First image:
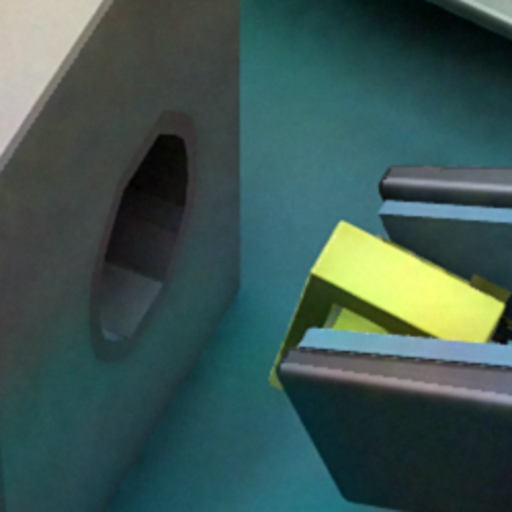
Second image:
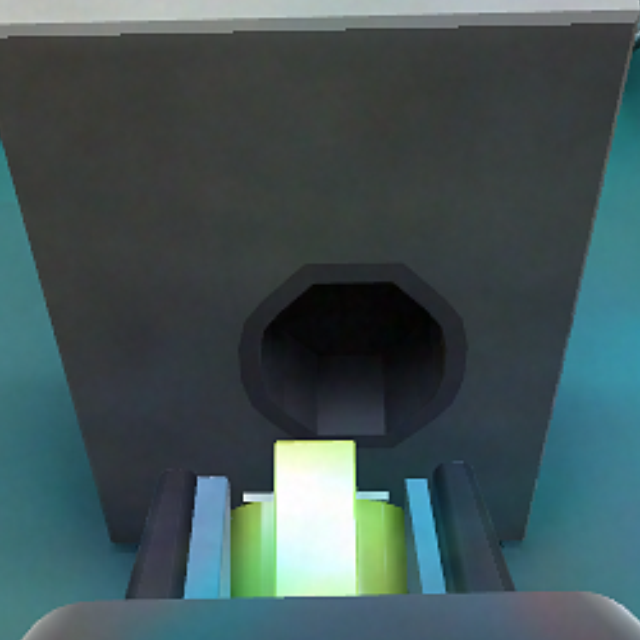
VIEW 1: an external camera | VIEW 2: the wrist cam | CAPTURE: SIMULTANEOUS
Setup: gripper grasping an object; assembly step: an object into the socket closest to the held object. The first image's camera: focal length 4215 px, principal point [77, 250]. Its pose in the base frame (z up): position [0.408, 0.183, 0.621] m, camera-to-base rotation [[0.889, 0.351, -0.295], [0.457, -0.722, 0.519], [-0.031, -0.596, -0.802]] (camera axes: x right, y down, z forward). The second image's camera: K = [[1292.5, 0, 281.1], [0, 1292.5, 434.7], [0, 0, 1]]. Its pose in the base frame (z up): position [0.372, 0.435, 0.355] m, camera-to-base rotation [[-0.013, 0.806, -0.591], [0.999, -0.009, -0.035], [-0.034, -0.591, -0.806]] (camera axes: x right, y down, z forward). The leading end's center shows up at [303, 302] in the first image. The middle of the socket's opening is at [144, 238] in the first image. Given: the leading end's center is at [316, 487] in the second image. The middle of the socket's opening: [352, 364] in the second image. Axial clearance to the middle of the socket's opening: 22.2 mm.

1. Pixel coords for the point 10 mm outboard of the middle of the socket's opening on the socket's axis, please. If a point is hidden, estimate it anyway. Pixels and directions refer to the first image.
[222, 268]
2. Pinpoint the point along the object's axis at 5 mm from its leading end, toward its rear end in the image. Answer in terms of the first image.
[342, 323]
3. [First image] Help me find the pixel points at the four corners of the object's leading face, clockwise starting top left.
[341, 218], [296, 332], [266, 383], [310, 270]
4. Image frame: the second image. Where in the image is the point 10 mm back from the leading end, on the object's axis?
[317, 576]
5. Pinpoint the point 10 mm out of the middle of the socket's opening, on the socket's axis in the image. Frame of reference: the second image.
[354, 430]
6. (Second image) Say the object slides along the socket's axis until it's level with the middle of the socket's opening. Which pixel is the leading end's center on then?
[315, 331]
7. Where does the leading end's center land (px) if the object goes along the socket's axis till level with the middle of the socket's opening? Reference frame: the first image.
[125, 233]
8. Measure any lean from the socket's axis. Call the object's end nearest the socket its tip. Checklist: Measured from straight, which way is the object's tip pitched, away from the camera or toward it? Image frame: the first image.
The tip is pitched 10.1° toward the camera.
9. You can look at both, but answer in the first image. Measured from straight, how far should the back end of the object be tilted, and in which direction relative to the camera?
10.1°, toward the camera
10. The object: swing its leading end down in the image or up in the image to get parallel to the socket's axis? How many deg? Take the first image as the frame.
down, 6.1°
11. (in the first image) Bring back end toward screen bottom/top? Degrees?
Toward screen top, 6.1°
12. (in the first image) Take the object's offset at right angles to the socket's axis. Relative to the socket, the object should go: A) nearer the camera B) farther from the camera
B
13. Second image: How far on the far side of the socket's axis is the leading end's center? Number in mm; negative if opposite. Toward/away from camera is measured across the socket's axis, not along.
-6
